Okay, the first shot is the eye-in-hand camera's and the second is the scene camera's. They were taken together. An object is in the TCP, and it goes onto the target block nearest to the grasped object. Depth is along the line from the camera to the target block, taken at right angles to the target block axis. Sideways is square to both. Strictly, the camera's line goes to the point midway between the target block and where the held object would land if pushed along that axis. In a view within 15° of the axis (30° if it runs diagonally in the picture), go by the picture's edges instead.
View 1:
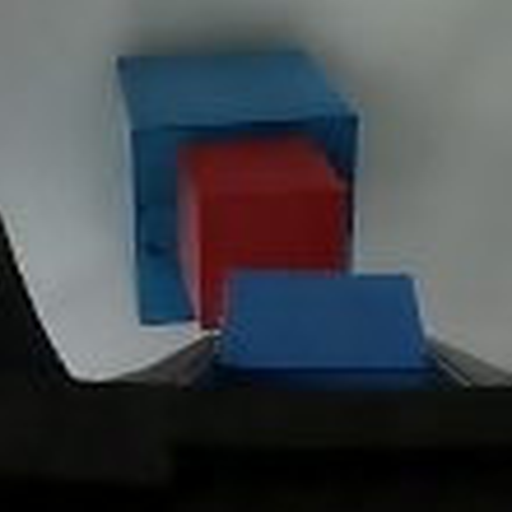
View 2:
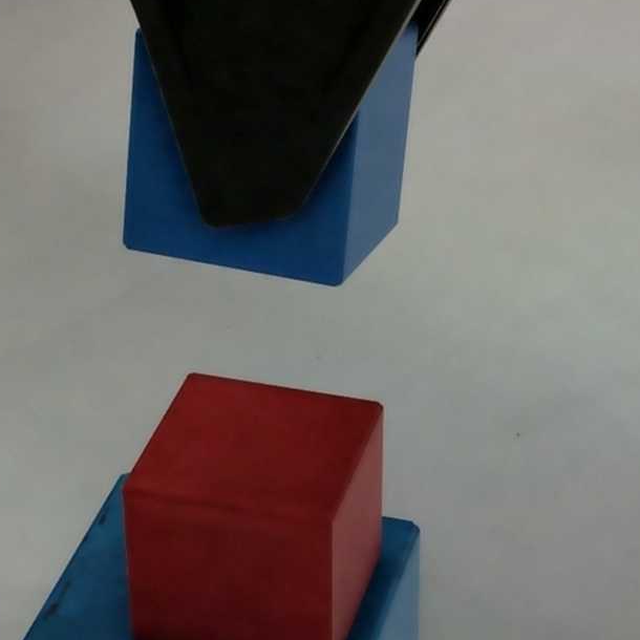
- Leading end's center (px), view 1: [317, 347]
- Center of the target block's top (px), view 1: [273, 262]
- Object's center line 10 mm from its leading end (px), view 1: [317, 380]
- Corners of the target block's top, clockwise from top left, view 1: [197, 198], [347, 186], [342, 319], [200, 334]
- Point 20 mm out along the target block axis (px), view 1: [298, 315]
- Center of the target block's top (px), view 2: [256, 442]
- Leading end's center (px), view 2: [264, 237]
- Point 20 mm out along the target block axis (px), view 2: [252, 323]
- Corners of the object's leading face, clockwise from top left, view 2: [119, 250], [197, 191], [399, 226], [340, 290]
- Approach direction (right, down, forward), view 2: [-0.03, 0.85, 0.53]
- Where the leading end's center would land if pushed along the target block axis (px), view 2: [270, 443]
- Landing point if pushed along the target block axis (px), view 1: [271, 254]
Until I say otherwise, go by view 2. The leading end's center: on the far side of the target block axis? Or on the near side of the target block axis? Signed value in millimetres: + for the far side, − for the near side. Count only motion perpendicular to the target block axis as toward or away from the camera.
-0.4
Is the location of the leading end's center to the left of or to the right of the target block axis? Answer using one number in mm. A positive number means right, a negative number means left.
1.9
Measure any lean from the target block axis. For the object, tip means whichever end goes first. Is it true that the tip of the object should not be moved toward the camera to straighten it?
Yes
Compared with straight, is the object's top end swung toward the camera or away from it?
The top end is swung away from the camera.
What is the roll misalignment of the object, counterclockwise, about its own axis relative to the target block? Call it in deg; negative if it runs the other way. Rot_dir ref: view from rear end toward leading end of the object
-1
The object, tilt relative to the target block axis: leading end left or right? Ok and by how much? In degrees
6° left
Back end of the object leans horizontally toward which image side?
Right
